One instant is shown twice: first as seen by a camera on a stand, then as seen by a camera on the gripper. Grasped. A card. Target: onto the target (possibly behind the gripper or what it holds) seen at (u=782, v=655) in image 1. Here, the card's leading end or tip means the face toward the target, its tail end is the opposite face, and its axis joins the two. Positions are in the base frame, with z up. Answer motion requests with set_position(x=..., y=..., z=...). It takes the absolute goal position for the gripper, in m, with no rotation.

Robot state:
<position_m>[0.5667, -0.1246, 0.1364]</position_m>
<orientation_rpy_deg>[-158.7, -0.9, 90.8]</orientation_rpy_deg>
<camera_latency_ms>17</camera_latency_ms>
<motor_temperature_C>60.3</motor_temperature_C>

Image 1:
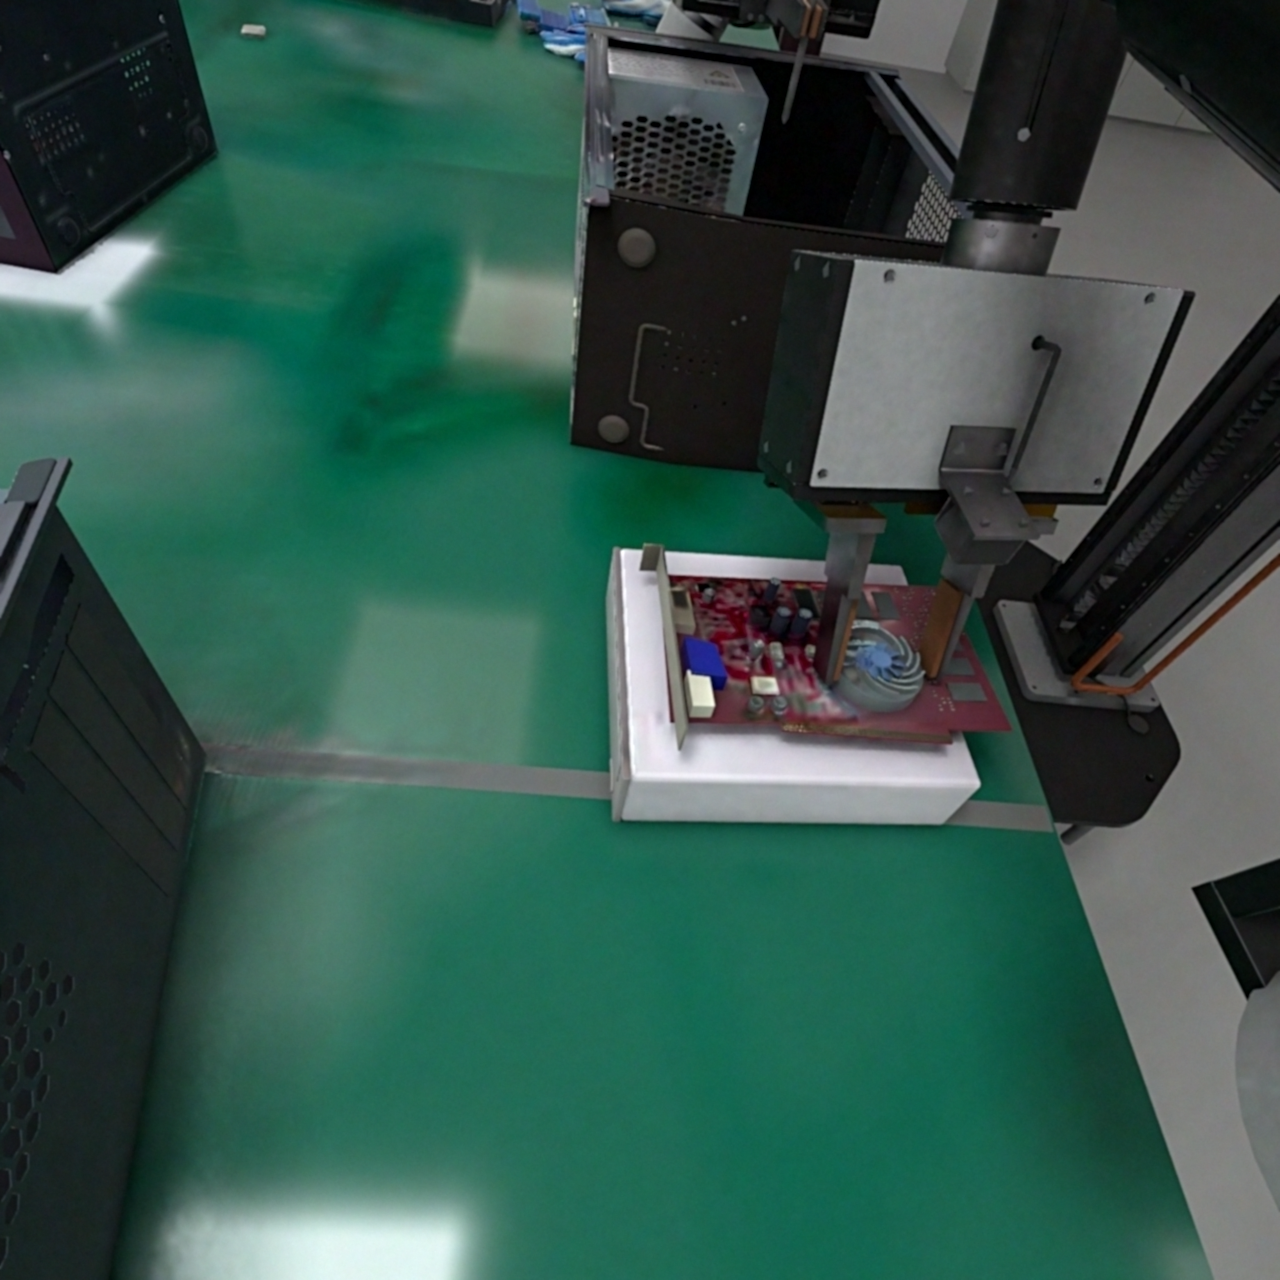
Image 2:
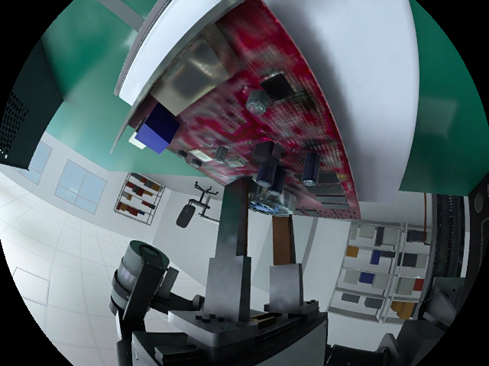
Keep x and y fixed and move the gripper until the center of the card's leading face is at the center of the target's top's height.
set_position(x=0.5667, y=-0.1246, z=0.1228)
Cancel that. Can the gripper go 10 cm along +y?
set_position(x=0.5667, y=-0.0246, z=0.1364)
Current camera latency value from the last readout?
17 ms
